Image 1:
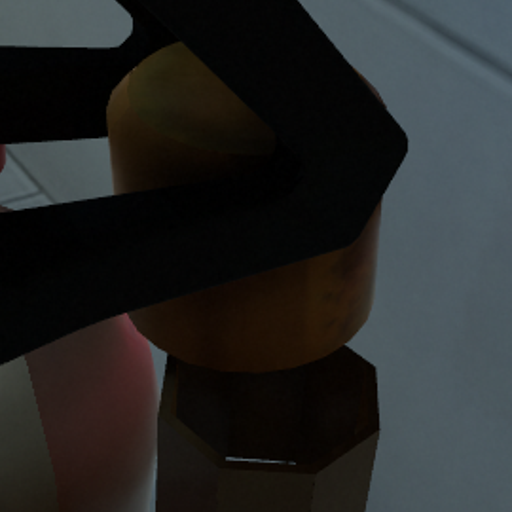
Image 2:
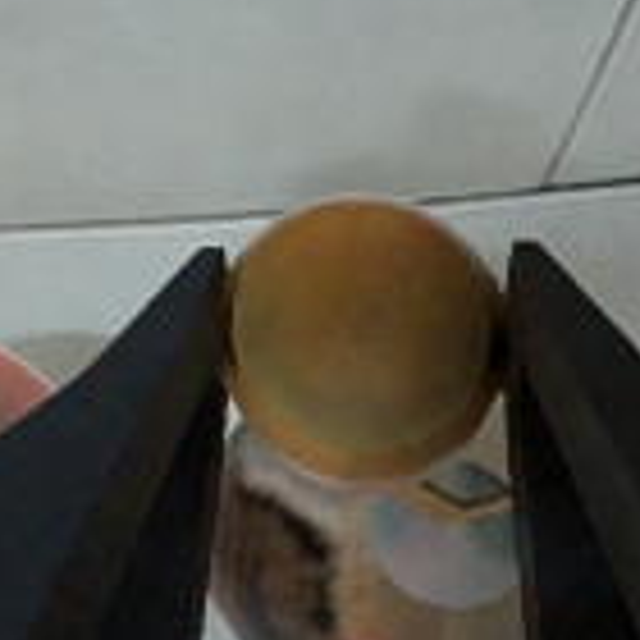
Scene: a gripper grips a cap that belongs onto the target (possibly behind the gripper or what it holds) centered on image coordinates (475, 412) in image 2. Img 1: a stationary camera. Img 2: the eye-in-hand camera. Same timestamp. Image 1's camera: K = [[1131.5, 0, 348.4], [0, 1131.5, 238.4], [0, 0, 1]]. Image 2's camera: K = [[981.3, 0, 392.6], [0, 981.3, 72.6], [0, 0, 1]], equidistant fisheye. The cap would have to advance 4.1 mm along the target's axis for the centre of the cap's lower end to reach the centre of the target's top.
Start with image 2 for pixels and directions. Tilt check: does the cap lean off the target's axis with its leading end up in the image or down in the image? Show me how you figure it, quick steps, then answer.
Leading end at (367, 375)
20 mm back along its center line: (372, 343)
If it were straight, that would be at (374, 335)
The difference has a component of 7.1 px down in the image
At about 8.07 px/mm, that's 7.1 / 8.07 = 0.9 mm
Its tail end leans asin(0.9 / 20) = 3° that way, so its leading end points up in the image
Answer: up
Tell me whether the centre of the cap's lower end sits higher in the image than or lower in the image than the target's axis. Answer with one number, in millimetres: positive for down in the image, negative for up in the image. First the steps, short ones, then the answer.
Leading end at (367, 375), target at (475, 412)
Gap along the axis ≈ 4.1 mm
Pushed straight on, it lands at (365, 381)
Its miss has a component of 29.9 px up in the image
Scale that way ≈ 6.82 px/mm
Offset = 29.9 / 6.82 = 4.4 mm
Answer: -4.4
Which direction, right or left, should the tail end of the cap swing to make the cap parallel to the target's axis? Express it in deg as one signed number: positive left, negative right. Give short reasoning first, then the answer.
Leading end at (367, 375)
20 mm back along its center line: (372, 343)
If it were straight, that would be at (374, 335)
The difference has a component of 1.3 px left
At about 8.47 px/mm, that's 1.3 / 8.47 = 0.2 mm
Its tail end leans asin(0.2 / 20) = 1° that way, so its leading end points right
Answer: -1
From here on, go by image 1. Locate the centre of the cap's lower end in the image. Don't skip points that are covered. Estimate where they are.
(249, 283)
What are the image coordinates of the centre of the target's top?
(271, 390)
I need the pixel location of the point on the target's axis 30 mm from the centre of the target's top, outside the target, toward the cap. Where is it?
(292, 188)
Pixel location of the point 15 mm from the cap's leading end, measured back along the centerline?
(251, 189)
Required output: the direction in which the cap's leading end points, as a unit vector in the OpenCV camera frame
[-0.07, 0.80, 0.60]
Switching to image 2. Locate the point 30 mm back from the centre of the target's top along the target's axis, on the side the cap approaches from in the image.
(513, 360)
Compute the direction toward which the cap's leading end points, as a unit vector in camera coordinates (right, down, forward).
[-0.06, 0.48, 0.88]
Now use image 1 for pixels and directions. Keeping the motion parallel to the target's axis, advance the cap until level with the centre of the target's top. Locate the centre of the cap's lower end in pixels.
(247, 307)
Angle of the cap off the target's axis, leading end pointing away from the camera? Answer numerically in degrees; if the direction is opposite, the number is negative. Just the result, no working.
1
